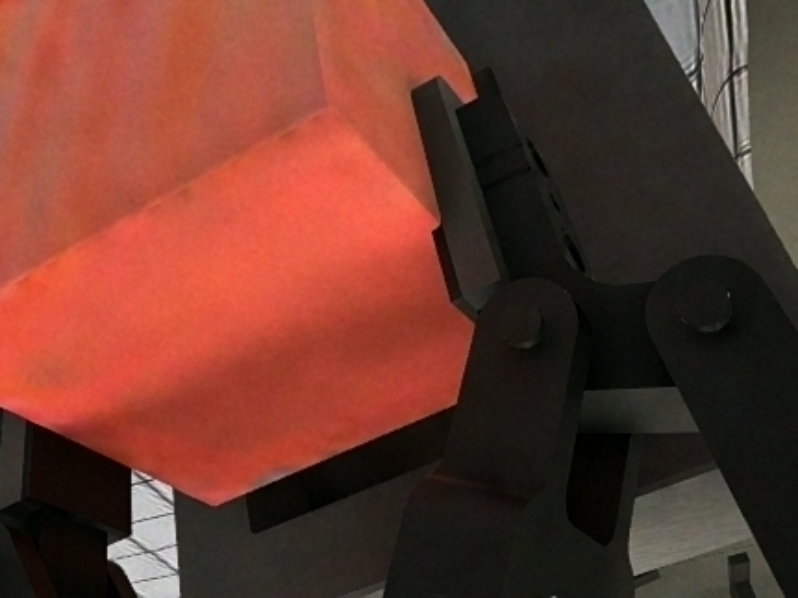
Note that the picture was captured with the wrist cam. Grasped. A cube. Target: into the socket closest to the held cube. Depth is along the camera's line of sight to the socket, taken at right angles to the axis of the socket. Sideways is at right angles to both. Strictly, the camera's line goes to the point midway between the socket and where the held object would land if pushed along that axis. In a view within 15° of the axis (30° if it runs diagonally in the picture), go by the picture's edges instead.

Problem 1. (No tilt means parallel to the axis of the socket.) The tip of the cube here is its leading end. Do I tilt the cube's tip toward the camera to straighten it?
No.
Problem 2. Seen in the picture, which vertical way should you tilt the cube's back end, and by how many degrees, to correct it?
Down, 4.6°
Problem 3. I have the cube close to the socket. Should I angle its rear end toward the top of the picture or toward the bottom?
Bottom
